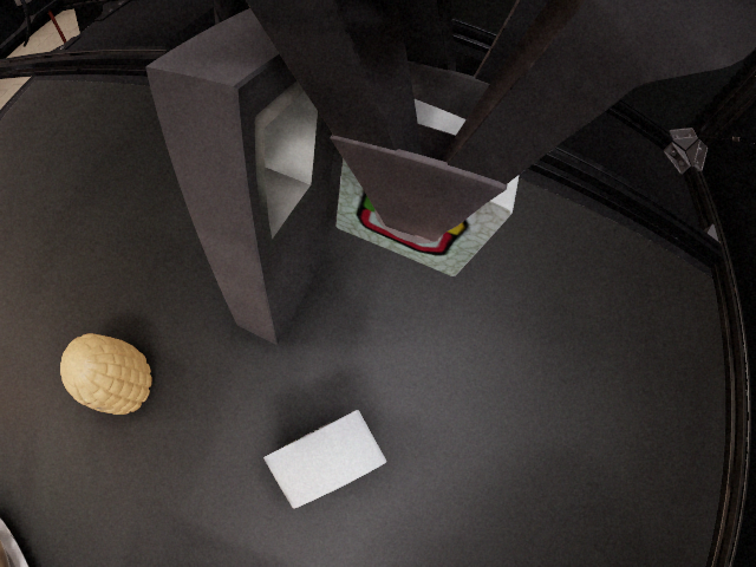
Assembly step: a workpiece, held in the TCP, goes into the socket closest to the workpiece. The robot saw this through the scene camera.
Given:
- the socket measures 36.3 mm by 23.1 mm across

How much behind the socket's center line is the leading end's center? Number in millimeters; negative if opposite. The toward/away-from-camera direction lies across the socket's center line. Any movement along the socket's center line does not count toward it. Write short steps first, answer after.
Leading end at (355, 161), socket at (292, 163)
Gap along the axis ≈ 12.3 mm
Pushed straight in, it lands at (312, 145)
Its miss has a component of 11.6 px away from the viewer
Scale that way ≈ 1.37 px/mm
Offset = 11.6 / 1.37 = 8.5 mm
So: +8.5
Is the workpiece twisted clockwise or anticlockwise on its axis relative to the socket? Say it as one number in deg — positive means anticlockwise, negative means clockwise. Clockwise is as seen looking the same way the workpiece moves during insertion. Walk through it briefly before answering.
Across its leading end, its midline runs from (338, 191) to (370, 136)
Matched to the socket, that would run from (338, 187) to (369, 139)
So it's rolled about 7° anticlockwise
So: +7
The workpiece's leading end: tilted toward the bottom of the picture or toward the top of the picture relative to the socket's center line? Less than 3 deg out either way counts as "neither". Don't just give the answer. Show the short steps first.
Leading end at (355, 161)
30 mm back along its center line: (466, 207)
If it were straight, that would be at (465, 209)
The difference has a component of 2.1 px toward the top of the picture
At about 3.95 px/mm, that's 2.1 / 3.95 = 0.5 mm
Its tail end leans asin(0.5 / 30) = 1° that way, so its leading end points toward the bottom of the picture
So: neither
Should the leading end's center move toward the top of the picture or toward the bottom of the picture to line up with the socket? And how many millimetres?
6.0 mm down
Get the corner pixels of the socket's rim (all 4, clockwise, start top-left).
(261, 130), (321, 76), (311, 184), (270, 241)
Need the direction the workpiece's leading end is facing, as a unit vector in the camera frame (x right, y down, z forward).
[-0.92, -0.39, -0.01]
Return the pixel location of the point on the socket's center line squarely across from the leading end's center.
(338, 181)
